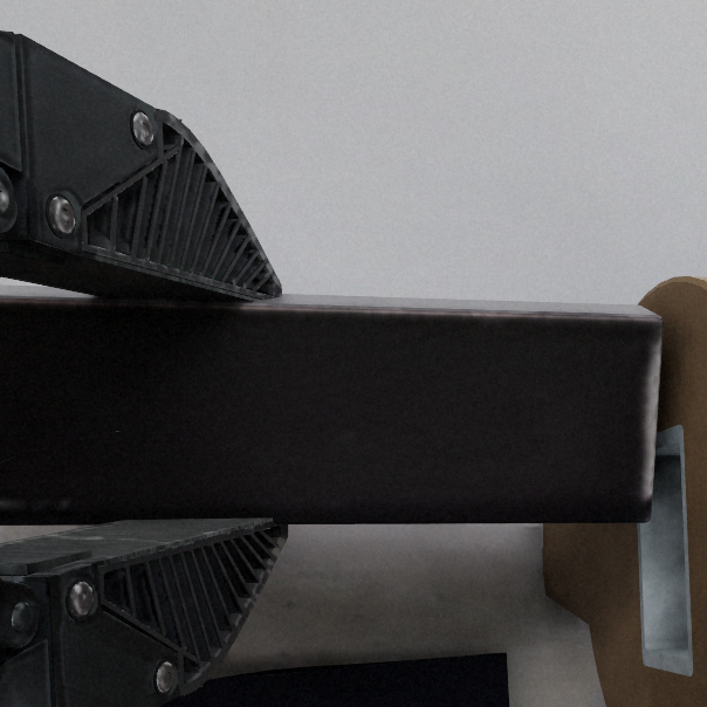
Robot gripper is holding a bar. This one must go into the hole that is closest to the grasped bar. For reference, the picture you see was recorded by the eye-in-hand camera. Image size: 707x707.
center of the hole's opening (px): [661, 551]
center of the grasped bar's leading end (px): [647, 412]
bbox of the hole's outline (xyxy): [637, 441, 688, 659]
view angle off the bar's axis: 78°
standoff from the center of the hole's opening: 3 mm
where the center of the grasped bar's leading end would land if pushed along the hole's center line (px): [660, 412]

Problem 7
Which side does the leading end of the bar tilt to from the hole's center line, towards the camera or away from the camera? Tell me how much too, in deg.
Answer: 10° towards

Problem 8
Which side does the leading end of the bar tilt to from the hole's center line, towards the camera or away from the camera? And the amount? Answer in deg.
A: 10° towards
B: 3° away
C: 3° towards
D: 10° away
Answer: A

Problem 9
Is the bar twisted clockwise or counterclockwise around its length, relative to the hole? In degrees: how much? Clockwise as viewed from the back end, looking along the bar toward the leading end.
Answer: 21° clockwise

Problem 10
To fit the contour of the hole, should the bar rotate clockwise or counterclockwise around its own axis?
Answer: counterclockwise

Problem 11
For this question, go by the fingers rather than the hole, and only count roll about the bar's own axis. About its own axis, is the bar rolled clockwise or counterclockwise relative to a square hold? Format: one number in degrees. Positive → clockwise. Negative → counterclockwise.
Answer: +11

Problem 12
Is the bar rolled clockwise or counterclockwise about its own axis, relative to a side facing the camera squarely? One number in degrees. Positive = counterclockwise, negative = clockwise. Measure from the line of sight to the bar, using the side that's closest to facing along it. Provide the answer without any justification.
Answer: -11

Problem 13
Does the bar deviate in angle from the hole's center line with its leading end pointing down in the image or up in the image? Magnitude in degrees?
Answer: 1° down

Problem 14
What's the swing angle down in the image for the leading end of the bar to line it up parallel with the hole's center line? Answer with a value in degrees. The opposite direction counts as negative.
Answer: -1
